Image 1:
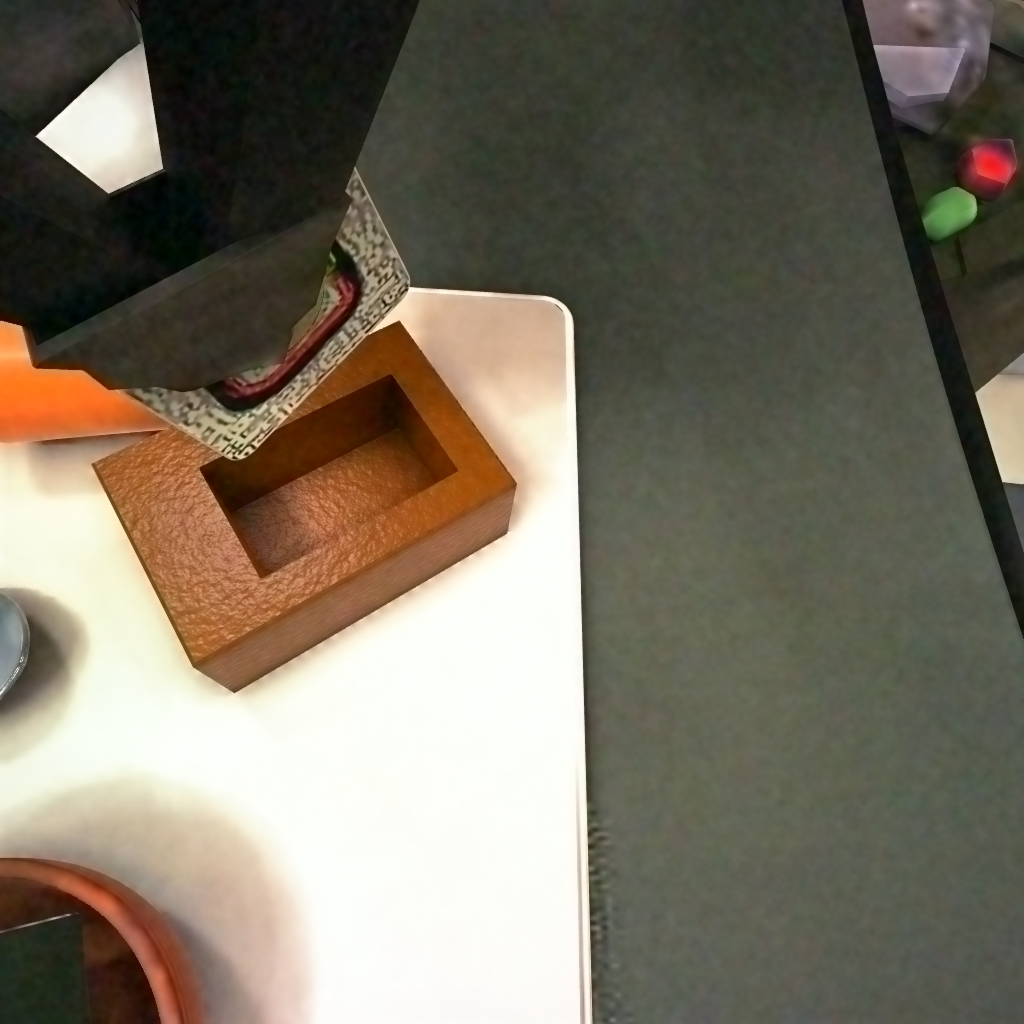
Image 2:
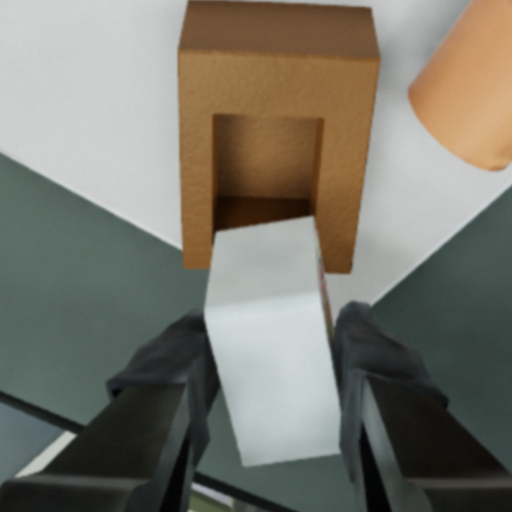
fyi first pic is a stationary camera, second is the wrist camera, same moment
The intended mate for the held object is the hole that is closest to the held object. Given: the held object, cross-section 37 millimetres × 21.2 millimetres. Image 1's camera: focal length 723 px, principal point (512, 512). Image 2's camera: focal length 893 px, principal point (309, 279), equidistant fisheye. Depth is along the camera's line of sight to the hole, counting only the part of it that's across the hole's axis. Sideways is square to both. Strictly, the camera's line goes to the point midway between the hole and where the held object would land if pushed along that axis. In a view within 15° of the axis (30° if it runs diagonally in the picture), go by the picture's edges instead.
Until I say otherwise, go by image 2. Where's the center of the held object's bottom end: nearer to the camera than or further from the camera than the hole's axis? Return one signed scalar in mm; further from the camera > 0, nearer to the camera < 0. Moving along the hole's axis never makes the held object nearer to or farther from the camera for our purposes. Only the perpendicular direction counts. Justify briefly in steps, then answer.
Image 2: leading end at (279, 293), hole at (265, 186)
Image 1: leading end at (283, 334), hole at (330, 469)
Let g be the gap along the axis, d the offset away from image 2's camera, and s the offset to the right in image 2
s ≈ 3.8 mm
In image 2 it looks 23.7 mm out along the axis: 0.61 g + 0.79 d - 0.01 s = 23.7
In image 1 it looks -0.3 mm across the axis (right is positive): 0.97 d - 0.24 s = -0.3
Solving: g = 38.1 mm, d = 0.6 mm
Answer: 0.6
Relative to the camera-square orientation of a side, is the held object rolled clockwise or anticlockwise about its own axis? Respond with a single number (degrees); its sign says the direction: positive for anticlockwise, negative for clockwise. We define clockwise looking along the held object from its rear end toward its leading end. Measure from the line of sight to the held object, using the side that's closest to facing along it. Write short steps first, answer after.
Across its leading end, its midline runs from (233, 301) to (326, 286)
Square to the camera, that would run from (232, 293) to (327, 293)
So it's rolled about 10° anticlockwise
Answer: 10
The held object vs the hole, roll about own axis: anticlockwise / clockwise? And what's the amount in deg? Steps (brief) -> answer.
Across its leading end, its midline runs from (233, 301) to (326, 286)
Matched to the hole, that would run from (232, 291) to (327, 295)
So it's rolled about 13° anticlockwise
Answer: anticlockwise, 13 deg
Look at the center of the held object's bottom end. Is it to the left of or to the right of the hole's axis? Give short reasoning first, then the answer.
Leading end at (279, 293), hole at (265, 186)
Gap along the axis ≈ 37.9 mm
Pushed straight in, it lands at (280, 188)
Its miss has a component of 14.9 px to the right
Scale that way ≈ 3.95 px/mm
Offset = 14.9 / 3.95 = 3.8 mm
Answer: right
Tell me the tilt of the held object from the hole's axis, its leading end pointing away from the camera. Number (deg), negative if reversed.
16
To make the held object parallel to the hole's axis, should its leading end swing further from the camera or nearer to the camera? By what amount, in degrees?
nearer, 16 deg
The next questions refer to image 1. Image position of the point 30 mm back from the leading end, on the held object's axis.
(164, 205)
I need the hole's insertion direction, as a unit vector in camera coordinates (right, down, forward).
[-0.08, 0.40, 0.91]
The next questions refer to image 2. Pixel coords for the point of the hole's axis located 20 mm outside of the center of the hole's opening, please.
(263, 238)
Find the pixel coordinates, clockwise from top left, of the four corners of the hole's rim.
(212, 113), (325, 118), (312, 251), (211, 247)
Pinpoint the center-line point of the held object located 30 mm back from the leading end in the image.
(280, 369)
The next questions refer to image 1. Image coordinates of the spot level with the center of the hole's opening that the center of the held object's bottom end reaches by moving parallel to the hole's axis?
(323, 453)
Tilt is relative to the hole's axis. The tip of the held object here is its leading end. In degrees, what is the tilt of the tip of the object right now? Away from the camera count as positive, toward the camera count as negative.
+4°
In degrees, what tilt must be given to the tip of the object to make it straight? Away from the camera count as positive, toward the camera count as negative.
-4°
